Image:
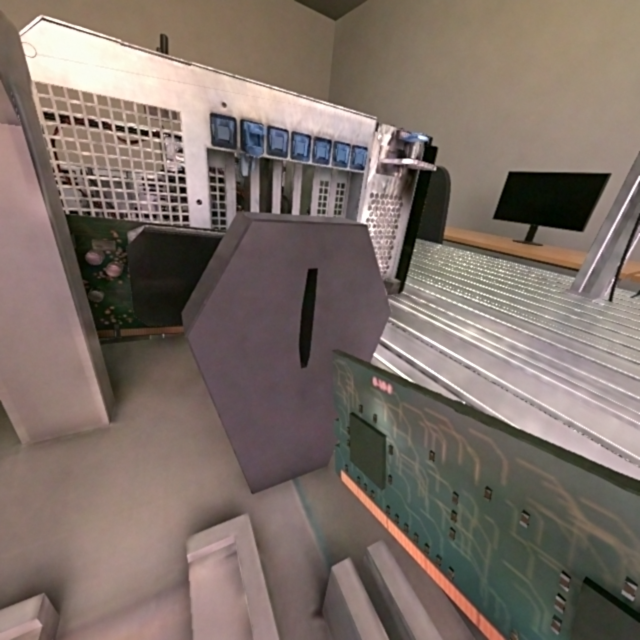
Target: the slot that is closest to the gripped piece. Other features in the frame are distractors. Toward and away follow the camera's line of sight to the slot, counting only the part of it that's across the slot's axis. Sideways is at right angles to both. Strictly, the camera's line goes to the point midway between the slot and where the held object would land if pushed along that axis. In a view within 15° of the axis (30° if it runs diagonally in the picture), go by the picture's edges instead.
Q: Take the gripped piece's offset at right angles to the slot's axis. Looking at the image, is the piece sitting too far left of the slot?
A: Yes
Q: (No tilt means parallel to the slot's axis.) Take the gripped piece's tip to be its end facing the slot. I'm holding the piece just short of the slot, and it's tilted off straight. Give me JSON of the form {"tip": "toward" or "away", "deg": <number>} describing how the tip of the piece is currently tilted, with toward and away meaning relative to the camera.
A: {"tip": "away", "deg": 9}
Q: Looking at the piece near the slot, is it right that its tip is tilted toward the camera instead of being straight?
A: No
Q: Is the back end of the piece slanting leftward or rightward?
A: It slants rightward.
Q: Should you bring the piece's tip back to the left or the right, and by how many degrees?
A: The right, 13°
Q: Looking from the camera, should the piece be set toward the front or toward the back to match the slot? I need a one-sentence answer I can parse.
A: It should be set toward the front.
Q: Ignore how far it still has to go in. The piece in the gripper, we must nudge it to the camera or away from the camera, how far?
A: To the camera, 6.2 mm.
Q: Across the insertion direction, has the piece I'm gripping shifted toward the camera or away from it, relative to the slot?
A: It has shifted away from the camera.
